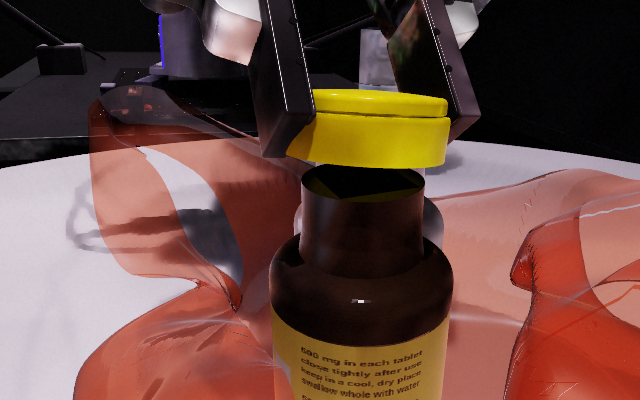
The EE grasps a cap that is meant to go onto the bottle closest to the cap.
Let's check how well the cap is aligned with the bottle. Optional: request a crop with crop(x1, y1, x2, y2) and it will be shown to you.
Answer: crop(260, 40, 510, 290)
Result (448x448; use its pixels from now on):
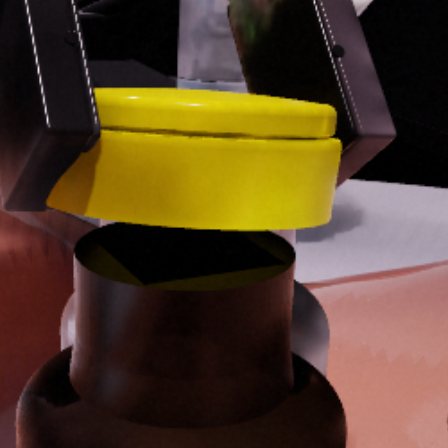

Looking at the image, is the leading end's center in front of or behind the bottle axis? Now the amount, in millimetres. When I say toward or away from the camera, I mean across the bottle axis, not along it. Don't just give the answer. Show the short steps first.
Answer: Leading end at (185, 207), bottle at (184, 249)
Gap along the axis ≈ 6.1 mm
Pushed straight on, it lands at (184, 248)
Its miss has a component of 0.6 px away from the viewer
Scale that way ≈ 2.38 px/mm
Offset = 0.6 / 2.38 = 0.3 mm
Answer: Behind, 0.3 mm

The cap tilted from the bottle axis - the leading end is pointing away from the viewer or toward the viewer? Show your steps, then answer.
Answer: Leading end at (185, 207)
10 mm back along its center line: (190, 135)
If it were straight, that would be at (187, 136)
The difference has a component of 3.0 px away from the viewer
At about 1.67 px/mm, that's 3.0 / 1.67 = 1.8 mm
Its rear end leans asin(1.8 / 10) = 10° that way, so its leading end points toward the viewer
Answer: Toward

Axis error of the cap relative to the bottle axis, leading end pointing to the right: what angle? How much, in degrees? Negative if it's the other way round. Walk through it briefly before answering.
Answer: Leading end at (185, 207)
10 mm back along its center line: (190, 135)
If it were straight, that would be at (187, 136)
The difference has a component of 3.2 px to the right
At about 7.35 px/mm, that's 3.2 / 7.35 = 0.4 mm
Its rear end leans asin(0.4 / 10) = 2° that way, so its leading end points to the left
Answer: -2

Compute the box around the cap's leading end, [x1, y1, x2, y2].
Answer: [43, 190, 330, 230]

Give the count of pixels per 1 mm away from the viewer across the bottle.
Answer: 2.4

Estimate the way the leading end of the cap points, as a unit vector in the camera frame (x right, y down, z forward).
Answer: [-0.05, 0.98, 0.21]

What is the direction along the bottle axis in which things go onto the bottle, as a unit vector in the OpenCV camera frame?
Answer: [0.00, 0.93, 0.38]

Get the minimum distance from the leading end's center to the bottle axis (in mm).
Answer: 0.2 mm
